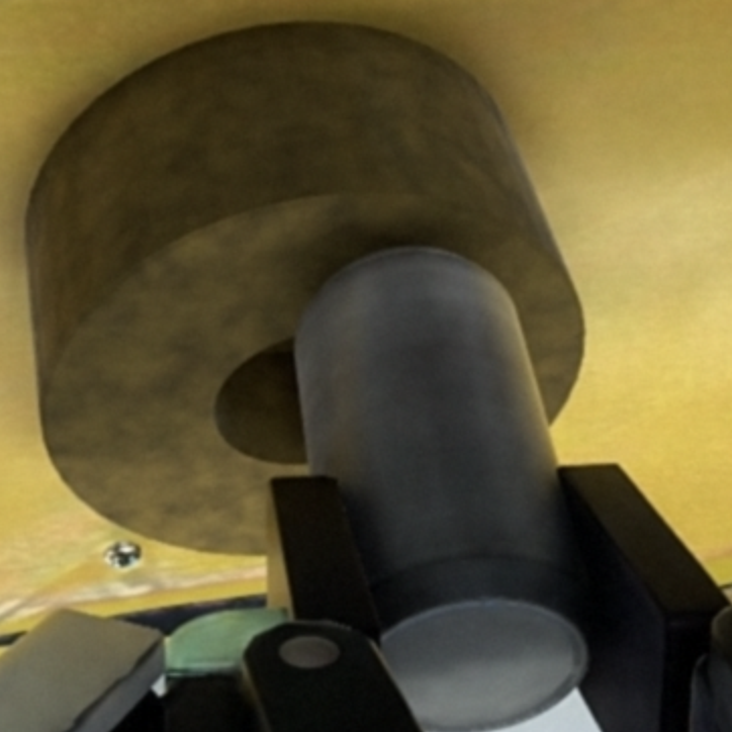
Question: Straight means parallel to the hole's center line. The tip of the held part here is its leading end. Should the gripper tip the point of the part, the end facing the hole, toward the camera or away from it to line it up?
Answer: Toward the camera
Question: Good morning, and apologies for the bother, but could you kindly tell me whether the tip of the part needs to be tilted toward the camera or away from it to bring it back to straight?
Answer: Toward
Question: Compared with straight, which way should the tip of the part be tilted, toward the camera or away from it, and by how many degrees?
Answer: Toward the camera, 7°
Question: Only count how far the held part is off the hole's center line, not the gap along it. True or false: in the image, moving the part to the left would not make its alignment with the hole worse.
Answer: True
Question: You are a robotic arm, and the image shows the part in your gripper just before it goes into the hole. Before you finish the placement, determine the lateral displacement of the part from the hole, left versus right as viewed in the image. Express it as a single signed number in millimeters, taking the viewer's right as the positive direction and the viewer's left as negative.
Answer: +14 mm
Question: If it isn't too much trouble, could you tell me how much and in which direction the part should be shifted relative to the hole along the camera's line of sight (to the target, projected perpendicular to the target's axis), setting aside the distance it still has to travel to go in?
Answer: 19 mm away from the camera
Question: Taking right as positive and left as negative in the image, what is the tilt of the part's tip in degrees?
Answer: 4°
